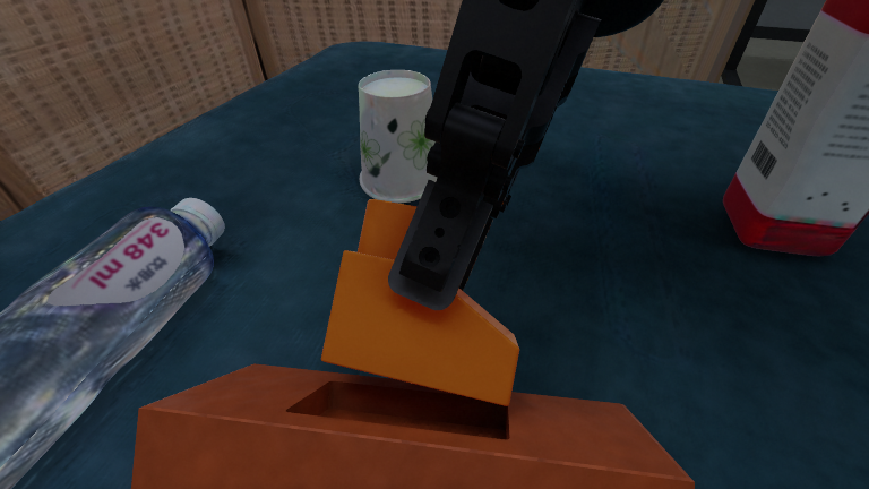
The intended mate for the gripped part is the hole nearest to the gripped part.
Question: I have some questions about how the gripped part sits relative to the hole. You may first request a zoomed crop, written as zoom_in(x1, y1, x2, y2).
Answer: zoom_in(200, 79, 610, 489)
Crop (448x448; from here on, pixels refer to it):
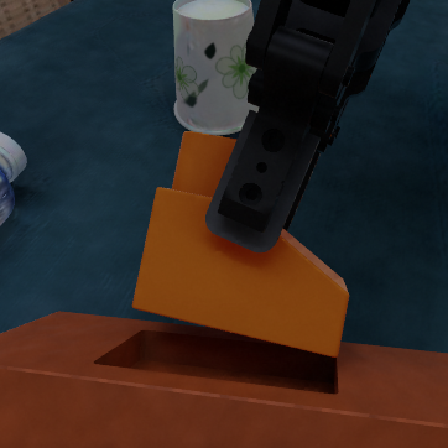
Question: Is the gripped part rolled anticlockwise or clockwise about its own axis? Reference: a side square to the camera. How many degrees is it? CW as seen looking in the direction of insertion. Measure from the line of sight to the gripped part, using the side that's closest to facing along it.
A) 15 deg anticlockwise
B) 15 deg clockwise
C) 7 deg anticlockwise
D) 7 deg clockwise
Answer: D
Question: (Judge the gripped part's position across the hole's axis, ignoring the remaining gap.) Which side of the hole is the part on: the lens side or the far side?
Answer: the far side
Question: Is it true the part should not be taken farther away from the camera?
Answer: Yes
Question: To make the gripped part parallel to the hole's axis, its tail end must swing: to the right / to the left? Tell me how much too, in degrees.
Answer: left, 8 deg
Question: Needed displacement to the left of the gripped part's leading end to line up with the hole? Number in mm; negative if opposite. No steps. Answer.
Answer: 4.1
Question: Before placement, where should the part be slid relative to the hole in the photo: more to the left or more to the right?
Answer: It should be slid more to the left.
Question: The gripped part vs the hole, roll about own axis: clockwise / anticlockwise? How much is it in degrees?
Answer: anticlockwise, 1 deg
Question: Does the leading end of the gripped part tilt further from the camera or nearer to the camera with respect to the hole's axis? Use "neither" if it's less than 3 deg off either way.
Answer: neither
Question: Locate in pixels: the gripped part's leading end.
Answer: [239, 320]
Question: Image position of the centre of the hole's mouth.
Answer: [224, 356]
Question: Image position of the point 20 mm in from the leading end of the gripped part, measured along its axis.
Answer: [251, 260]
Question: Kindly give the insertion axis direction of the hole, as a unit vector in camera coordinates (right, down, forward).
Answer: [-0.06, 1.00, -0.05]
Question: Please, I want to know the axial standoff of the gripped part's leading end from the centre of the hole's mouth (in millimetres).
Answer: 7.2 mm
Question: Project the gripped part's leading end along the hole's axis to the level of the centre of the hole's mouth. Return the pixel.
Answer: [238, 342]
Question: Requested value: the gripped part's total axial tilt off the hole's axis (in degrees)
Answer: 8 deg
